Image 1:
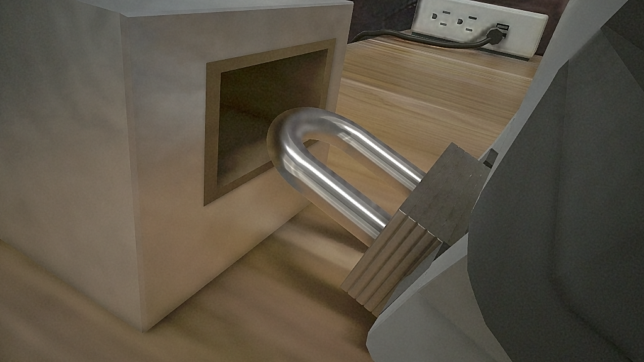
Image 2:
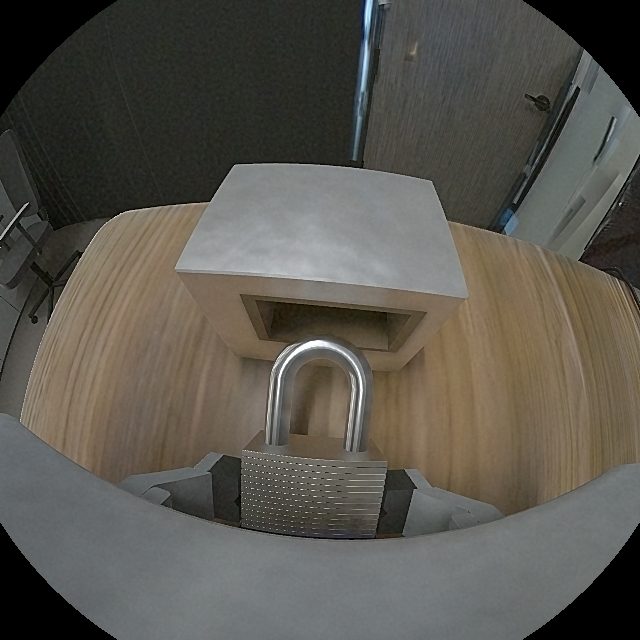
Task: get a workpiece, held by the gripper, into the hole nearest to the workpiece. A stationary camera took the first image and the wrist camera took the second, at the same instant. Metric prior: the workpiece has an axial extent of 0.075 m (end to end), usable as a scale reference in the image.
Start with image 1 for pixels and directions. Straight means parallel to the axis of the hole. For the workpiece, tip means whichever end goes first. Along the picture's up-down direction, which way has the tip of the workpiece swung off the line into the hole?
Upward

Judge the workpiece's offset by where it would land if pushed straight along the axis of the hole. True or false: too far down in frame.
True

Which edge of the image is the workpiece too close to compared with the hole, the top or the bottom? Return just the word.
bottom

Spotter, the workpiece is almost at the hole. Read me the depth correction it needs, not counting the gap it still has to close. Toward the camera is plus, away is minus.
-1 mm

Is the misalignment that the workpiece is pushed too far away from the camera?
No

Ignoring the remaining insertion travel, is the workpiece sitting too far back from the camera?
No.

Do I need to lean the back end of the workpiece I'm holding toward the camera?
Yes.

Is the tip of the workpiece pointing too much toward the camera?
Yes

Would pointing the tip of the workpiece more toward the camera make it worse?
Yes
